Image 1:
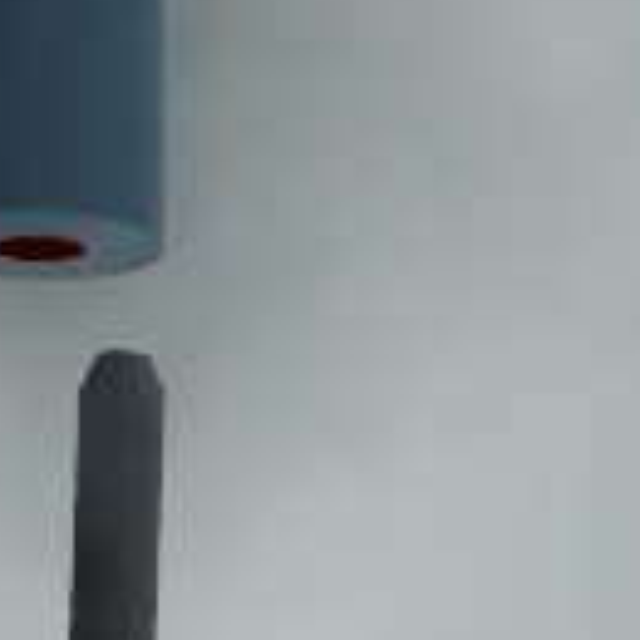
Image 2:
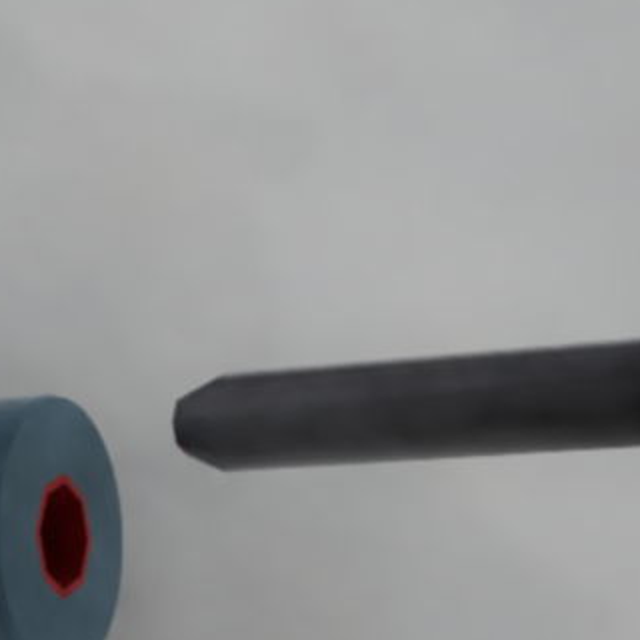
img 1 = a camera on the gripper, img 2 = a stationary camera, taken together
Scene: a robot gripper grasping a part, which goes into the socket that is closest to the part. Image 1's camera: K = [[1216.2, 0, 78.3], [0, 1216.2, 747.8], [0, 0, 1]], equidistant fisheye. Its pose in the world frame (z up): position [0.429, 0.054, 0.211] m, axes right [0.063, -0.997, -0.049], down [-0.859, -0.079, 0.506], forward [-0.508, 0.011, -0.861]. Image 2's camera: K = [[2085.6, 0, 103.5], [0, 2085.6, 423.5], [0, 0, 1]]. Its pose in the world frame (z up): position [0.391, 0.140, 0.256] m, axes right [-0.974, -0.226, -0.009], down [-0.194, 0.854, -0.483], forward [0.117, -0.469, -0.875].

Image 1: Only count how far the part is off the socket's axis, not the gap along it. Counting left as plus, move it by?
8.5 mm
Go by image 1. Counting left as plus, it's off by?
-8.5 mm
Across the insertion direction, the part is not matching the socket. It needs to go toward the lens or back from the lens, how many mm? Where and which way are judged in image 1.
Back from the lens, 3.9 mm.
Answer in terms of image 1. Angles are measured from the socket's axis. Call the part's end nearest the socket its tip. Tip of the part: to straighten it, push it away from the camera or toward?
Toward
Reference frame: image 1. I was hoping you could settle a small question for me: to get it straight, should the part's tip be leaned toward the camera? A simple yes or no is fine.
Yes
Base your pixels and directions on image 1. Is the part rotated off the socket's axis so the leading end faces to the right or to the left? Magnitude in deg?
Right, 1 degree
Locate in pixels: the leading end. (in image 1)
x=123, y=355
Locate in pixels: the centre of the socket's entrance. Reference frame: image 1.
x=38, y=249
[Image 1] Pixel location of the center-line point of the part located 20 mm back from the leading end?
x=115, y=564
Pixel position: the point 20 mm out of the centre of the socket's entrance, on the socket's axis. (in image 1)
x=31, y=446
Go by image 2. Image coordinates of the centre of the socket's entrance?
x=64, y=536
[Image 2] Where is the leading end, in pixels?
x=183, y=425
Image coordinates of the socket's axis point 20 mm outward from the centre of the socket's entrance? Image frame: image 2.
x=275, y=529
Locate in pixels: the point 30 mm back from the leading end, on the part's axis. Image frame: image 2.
x=519, y=400
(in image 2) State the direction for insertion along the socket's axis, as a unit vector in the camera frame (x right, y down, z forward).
[-0.90, 0.05, 0.42]
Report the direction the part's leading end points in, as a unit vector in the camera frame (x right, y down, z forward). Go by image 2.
[-0.88, 0.07, 0.46]
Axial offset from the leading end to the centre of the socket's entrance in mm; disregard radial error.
11.4 mm
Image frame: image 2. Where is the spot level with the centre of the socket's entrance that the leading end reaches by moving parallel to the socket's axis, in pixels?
x=66, y=432
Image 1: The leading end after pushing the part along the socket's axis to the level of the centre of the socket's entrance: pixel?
x=126, y=241
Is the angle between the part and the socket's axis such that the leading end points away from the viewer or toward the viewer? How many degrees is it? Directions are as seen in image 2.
Away, 3 degrees
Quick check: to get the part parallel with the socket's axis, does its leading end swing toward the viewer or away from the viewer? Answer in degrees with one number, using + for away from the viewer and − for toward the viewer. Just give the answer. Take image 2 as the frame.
-3
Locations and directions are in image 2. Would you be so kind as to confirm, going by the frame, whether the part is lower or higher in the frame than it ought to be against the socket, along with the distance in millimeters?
Higher, 9.3 mm
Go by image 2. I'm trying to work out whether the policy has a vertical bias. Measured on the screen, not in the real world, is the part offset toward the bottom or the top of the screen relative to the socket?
Top
